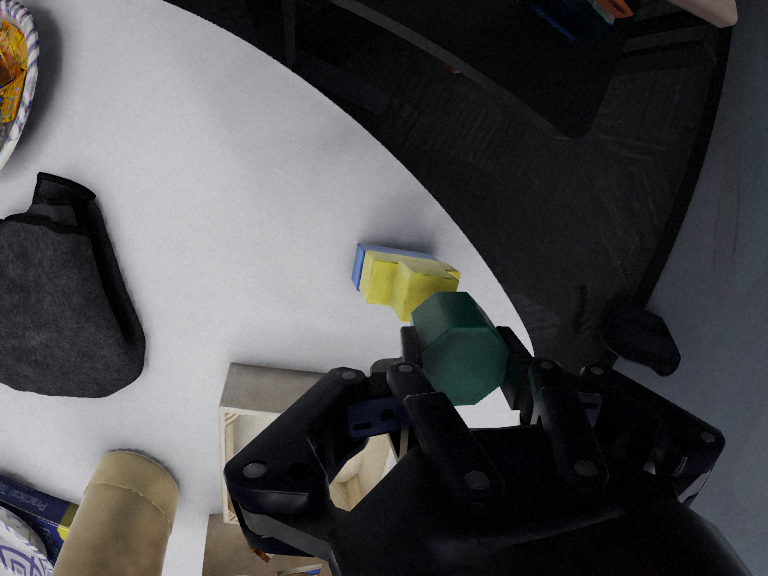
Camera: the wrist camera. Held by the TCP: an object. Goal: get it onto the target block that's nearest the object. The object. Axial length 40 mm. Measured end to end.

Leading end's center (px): (447, 326)
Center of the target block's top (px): (430, 300)
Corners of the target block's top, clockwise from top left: (411, 271), (460, 279), (447, 327), (399, 322)
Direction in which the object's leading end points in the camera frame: [-0.02, -0.33, 0.94]
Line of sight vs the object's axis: 27 deg
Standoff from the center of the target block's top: 32.5 mm
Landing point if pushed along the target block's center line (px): (425, 303)
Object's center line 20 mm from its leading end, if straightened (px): (463, 344)
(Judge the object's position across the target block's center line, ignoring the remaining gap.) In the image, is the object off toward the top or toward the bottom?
Bottom
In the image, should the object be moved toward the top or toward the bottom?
Top
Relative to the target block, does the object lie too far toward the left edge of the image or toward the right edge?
It lies too far toward the left edge.
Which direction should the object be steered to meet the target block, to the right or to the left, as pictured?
It should be steered to the right.
